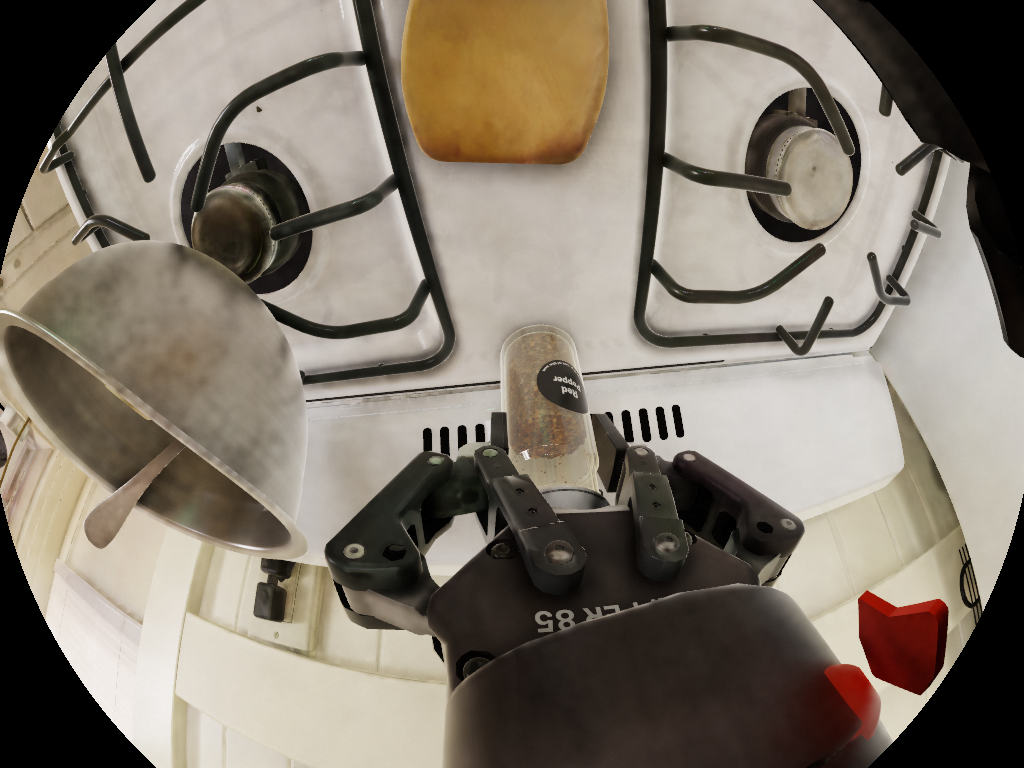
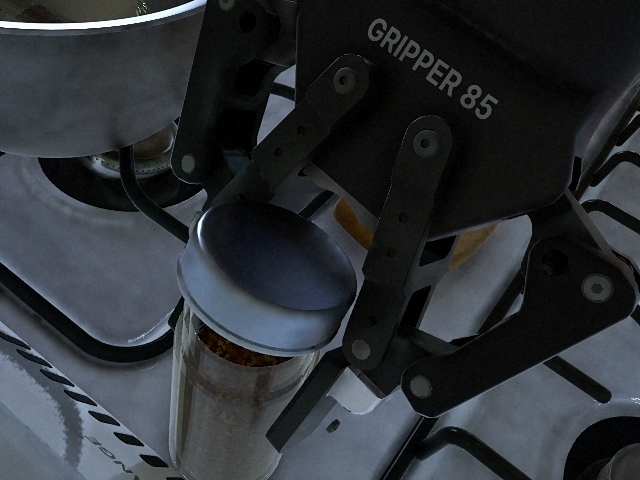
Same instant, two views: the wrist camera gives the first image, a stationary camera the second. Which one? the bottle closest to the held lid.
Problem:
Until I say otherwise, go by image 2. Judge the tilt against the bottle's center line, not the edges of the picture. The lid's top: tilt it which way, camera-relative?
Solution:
Toward the camera.
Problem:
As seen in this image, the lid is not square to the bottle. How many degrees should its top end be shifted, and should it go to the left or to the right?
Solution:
11.6 degrees, to the left
